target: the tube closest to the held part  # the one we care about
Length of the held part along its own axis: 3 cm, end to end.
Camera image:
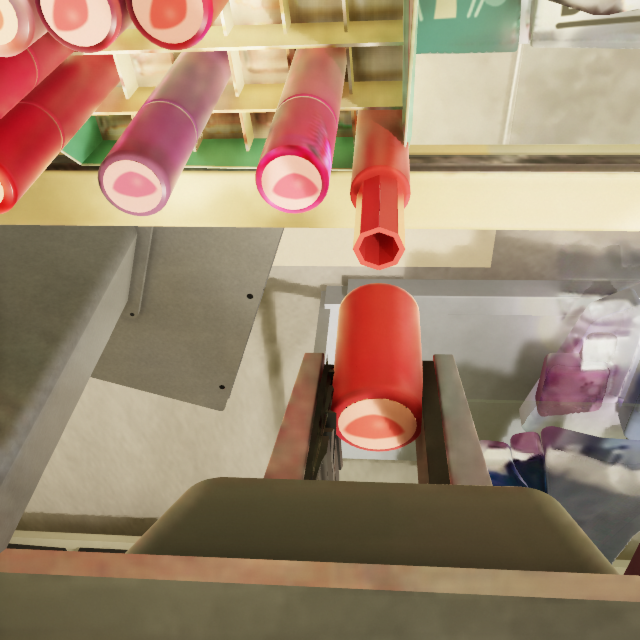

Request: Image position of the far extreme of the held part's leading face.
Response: (378, 342)

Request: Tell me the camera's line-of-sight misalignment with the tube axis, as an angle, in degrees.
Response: 34

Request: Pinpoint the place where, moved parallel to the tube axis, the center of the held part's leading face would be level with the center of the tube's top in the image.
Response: (380, 237)

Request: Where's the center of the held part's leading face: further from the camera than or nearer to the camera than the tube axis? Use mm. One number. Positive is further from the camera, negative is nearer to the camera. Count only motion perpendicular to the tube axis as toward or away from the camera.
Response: -3.5

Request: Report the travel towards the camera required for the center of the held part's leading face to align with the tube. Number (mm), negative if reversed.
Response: -3.5

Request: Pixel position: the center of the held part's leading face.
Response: (378, 313)

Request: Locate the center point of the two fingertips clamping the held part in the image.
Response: (377, 398)

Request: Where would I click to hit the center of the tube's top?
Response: (378, 249)

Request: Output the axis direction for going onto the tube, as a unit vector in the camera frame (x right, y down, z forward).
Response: [0.08, -0.65, 0.75]

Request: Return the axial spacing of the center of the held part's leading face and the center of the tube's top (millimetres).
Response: 28.9

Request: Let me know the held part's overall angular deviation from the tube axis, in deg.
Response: 1
